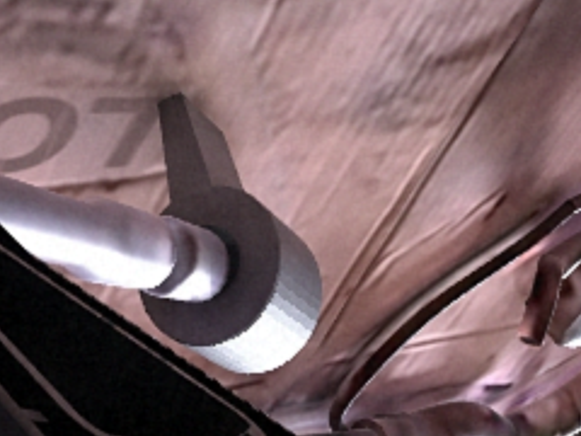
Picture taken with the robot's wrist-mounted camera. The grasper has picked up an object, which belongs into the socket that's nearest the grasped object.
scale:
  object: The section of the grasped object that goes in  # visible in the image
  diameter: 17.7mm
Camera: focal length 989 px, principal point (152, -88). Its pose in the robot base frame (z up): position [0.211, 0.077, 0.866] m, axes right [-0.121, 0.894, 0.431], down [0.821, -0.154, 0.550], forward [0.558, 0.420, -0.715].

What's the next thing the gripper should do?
Swing the object's back end 5.7° up in the image and 13.6° farther from the camera, pivoting on its leading end. Shift the object 2.0 mm up in the image. Then push it straight in.

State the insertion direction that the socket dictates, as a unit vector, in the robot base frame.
[0.78, 0.62, 0.00]

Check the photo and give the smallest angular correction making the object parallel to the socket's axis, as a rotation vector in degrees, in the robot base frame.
[9, -12, 0]

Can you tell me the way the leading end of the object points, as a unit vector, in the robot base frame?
[0.75, 0.61, -0.25]
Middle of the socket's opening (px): (206, 261)
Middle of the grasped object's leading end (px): (196, 264)
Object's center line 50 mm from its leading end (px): (125, 245)
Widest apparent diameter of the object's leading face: 73 px
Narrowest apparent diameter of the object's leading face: 66 px
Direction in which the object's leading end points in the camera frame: [0.34, 0.39, 0.86]
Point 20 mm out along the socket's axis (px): (171, 236)
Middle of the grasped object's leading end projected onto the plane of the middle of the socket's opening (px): (202, 268)
